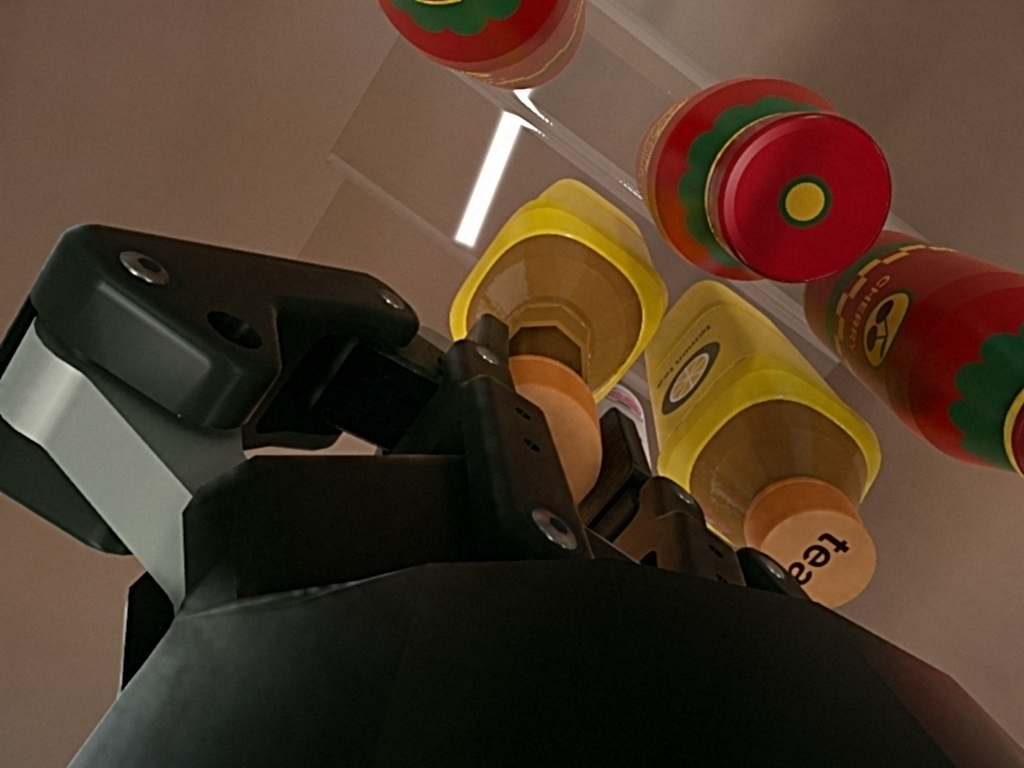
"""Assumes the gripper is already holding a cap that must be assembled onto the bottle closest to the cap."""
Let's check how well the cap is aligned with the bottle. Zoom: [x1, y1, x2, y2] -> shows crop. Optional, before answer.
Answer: [400, 250, 670, 520]
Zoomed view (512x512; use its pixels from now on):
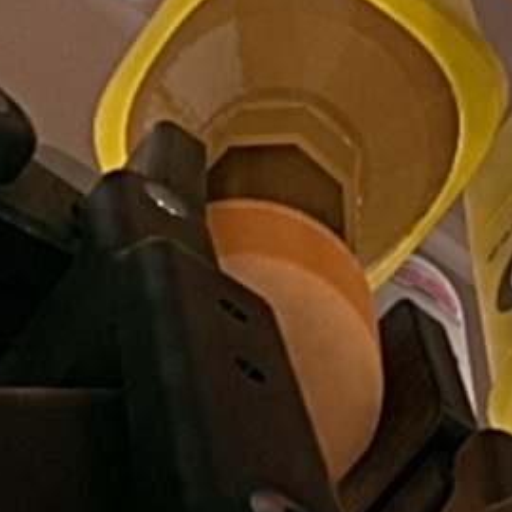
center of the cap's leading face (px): (242, 322)
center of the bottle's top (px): (267, 219)
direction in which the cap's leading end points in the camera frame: [0.04, -0.31, 0.95]
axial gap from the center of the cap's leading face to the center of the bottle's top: 30.5 mm
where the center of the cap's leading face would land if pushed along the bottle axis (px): (264, 245)
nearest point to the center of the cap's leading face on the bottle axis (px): (246, 293)

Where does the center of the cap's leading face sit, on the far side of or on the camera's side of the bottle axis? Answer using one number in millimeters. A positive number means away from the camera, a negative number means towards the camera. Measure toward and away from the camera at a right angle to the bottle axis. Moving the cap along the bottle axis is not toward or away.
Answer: 3.7

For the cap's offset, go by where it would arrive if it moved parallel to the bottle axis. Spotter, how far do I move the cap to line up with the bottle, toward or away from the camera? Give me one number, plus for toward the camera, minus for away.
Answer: +3.7 mm

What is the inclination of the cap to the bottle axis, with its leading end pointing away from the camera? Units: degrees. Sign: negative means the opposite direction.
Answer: 1
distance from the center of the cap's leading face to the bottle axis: 3.7 mm
